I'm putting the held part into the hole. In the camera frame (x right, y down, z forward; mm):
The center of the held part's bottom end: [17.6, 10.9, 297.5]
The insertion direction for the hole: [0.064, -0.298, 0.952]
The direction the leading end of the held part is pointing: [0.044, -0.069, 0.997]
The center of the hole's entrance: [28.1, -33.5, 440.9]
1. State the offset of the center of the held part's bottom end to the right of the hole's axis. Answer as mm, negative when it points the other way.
-1
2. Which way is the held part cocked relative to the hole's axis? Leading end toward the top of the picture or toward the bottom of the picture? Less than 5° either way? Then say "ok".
down
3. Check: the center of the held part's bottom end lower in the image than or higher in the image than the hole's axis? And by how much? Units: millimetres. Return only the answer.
higher, 1 mm
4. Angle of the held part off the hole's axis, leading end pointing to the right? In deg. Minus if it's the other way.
-1.1
